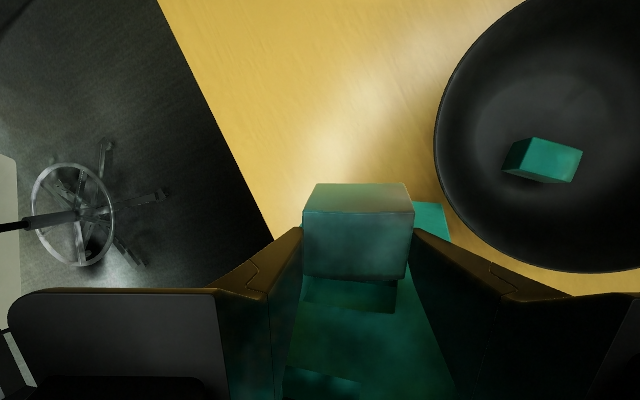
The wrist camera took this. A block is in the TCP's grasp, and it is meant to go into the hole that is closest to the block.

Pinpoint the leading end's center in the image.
(354, 258)

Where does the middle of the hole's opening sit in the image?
(347, 278)

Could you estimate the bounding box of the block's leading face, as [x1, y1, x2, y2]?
[303, 237, 405, 286]

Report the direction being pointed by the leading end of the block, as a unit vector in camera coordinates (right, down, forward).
[0.01, 0.92, 0.39]

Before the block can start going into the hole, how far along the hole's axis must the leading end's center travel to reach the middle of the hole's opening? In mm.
14.5 mm

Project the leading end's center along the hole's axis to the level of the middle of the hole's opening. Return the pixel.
(353, 285)

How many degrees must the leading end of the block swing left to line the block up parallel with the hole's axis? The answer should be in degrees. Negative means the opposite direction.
-1.0

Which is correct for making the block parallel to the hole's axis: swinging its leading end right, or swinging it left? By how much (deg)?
1.0° right

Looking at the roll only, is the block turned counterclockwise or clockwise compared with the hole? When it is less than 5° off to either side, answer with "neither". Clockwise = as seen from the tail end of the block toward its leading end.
counterclockwise

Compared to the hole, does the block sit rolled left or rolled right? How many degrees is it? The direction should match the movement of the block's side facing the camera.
8.9° right

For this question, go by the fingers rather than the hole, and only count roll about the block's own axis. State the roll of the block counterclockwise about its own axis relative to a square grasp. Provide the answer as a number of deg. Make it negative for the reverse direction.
-6.4

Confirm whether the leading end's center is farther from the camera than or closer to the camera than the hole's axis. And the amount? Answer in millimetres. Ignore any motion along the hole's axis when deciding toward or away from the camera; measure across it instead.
5.0 mm closer

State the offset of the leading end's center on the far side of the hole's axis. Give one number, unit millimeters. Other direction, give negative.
-5.0
